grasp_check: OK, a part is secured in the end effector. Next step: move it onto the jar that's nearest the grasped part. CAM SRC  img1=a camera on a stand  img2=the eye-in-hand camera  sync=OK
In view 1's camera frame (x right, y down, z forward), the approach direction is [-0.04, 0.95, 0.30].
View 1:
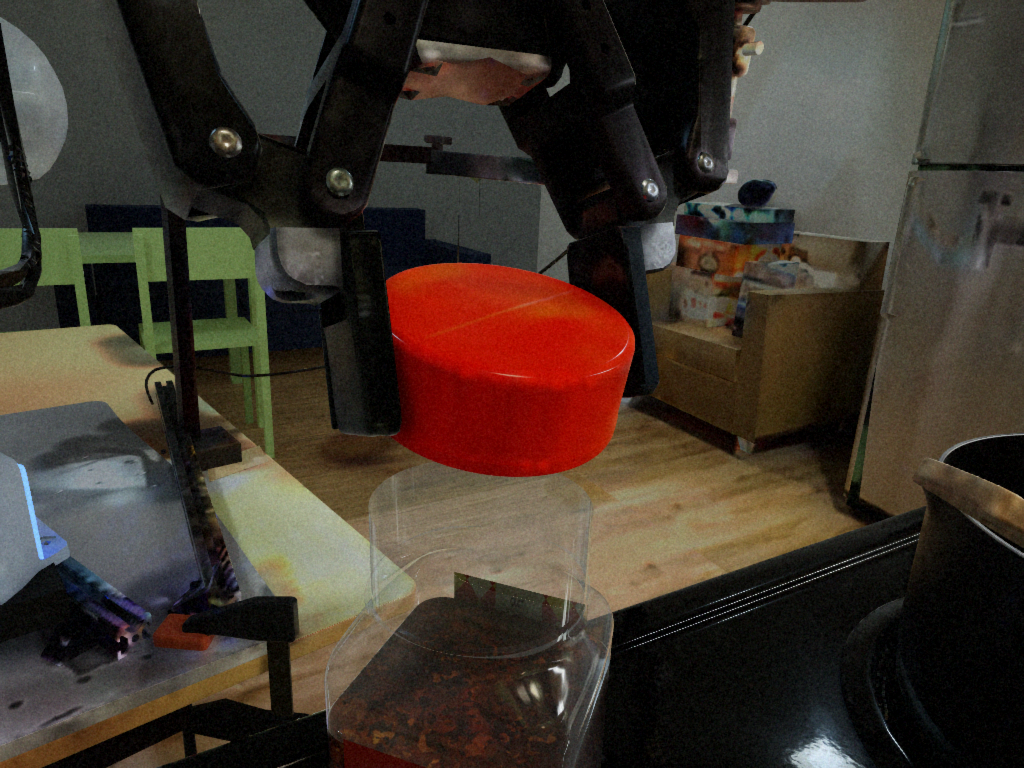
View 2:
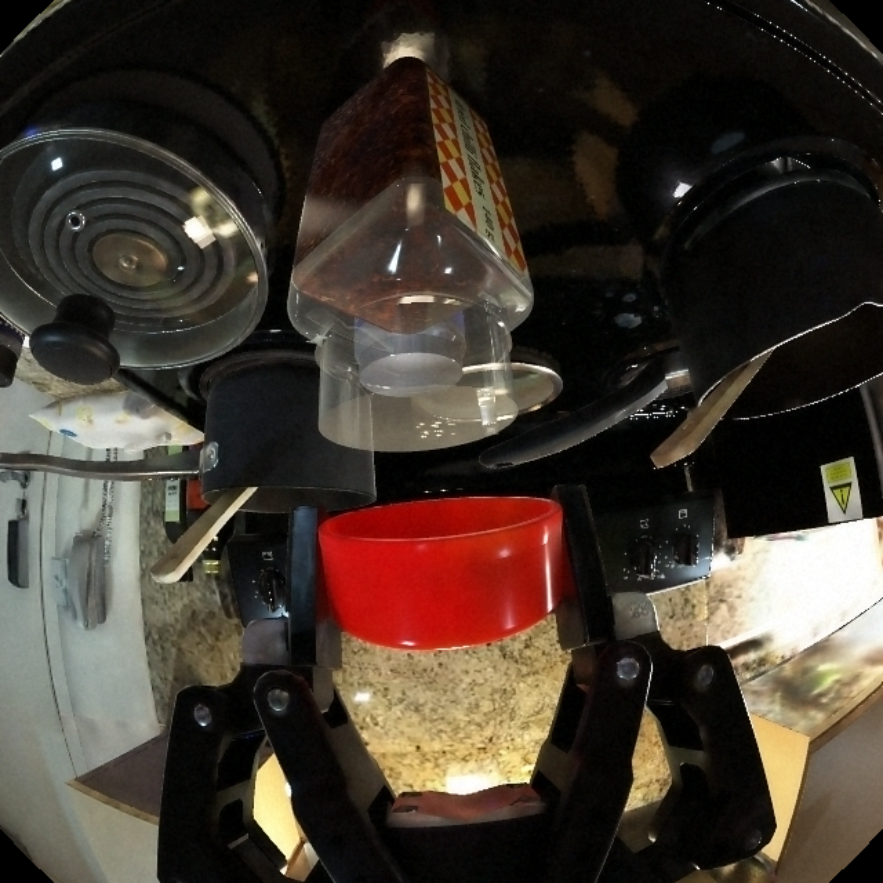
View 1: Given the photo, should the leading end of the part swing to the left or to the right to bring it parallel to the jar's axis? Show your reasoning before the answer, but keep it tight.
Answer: Leading end at [492, 401]
20 mm back along its center line: [506, 320]
If it were straight, that would be at [495, 312]
The difference has a component of 11.0 px to the right
At about 4.76 px/mm, that's 11.0 / 4.76 = 2.3 mm
Its tail end leans asin(2.3 / 20) = 7° that way, so its leading end points to the left
Answer: right
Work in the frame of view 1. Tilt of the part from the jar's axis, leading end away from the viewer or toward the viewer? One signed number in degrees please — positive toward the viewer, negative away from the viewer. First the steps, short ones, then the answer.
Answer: If it were straight, the part would be seen about 71° from end-on
It's seen about 58° from end-on
Its tail end leans 71 - 58 = 13° toward the viewer, so its leading end points away from the viewer
Answer: -13
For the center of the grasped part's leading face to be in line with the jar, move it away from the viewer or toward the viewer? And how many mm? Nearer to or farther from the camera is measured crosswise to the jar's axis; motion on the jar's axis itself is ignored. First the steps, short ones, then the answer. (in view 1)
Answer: View 1: leading end at [492, 401], jar at [482, 500]
View 2: leading end at [439, 510], jar at [418, 426]
Let g be the gap along the axis, d the offset away from view 1's camera, and s the offset to the right in view 1
s ≈ 1.2 mm
In view 1 it looks 21.8 mm out along the axis: 0.89 g + 0.45 d = 21.8
In view 2 it looks 19.8 mm out along the axis: 0.95 g - 0.27 d + 0.14 s = 19.8
Solving: g = 22.0 mm, d = 4.8 mm
Answer: toward, 4.8 mm
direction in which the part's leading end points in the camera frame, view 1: [-0.16, 0.85, 0.50]
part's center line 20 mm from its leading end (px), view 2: [445, 591]
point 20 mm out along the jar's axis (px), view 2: [424, 505]
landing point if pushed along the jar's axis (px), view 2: [431, 421]
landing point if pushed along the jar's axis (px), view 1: [488, 491]
